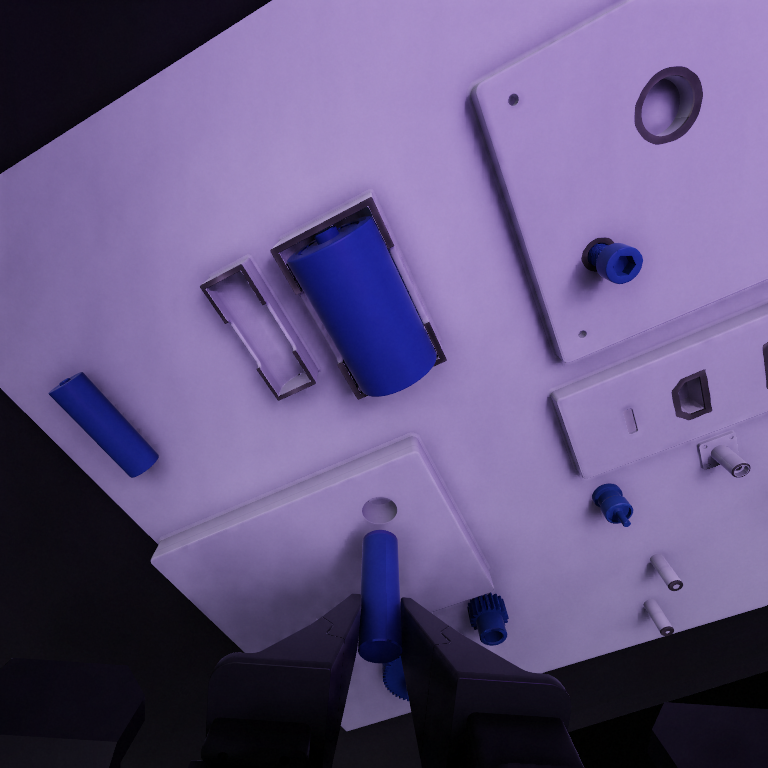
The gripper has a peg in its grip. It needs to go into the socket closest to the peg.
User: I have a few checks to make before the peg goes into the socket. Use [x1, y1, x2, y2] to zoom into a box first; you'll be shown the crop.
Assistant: [290, 470, 500, 680]
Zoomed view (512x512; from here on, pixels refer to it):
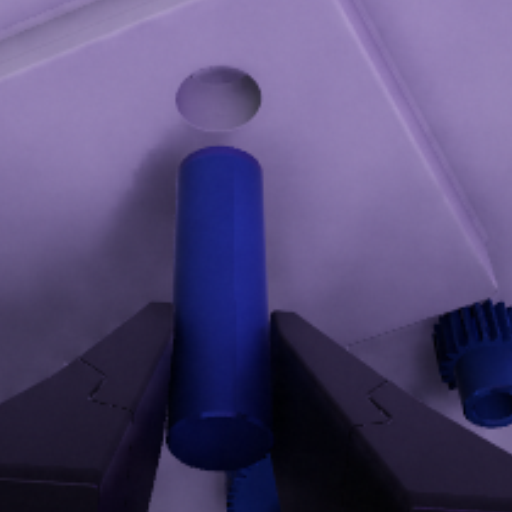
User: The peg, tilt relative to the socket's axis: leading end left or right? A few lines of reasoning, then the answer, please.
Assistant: Leading end at (219, 173)
30 mm back along its center line: (219, 323)
If it were straight, that would be at (224, 315)
The difference has a component of 5.1 px left
At about 6.16 px/mm, that's 5.1 / 6.16 = 0.8 mm
Its back end leans asin(0.8 / 30) = 2° that way, so its leading end points right
Answer: Right
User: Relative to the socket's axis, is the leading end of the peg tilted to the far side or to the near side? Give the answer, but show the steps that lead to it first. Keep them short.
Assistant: Leading end at (219, 173)
30 mm back along its center line: (219, 323)
If it were straight, that would be at (224, 315)
The difference has a component of 8.2 px to the far side
At about 4.11 px/mm, that's 8.2 / 4.11 = 2.0 mm
Its back end leans asin(2.0 / 30) = 4° that way, so its leading end points to the near side
Answer: Near side
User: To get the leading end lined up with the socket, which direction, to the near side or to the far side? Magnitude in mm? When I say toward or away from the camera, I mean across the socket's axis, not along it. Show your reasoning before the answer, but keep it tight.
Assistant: Leading end at (219, 173), socket at (218, 100)
Gap along the axis ≈ 16.1 mm
Pushed straight in, it lands at (217, 110)
Its miss has a component of 10.8 px to the far side
Scale that way ≈ 3.81 px/mm
Offset = 10.8 / 3.81 = 2.8 mm
Answer: Near side, 2.8 mm
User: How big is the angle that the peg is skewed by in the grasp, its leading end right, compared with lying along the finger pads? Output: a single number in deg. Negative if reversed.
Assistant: -1
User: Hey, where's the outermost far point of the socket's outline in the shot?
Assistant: (219, 131)
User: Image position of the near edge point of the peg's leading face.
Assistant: (218, 143)
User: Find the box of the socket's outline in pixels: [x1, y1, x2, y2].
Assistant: [176, 67, 261, 131]
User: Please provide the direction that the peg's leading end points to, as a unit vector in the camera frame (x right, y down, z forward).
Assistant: [-0.01, -0.52, 0.86]
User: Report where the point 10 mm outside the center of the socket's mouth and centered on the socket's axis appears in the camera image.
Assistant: (219, 137)
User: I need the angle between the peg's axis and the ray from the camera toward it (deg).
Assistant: 50°
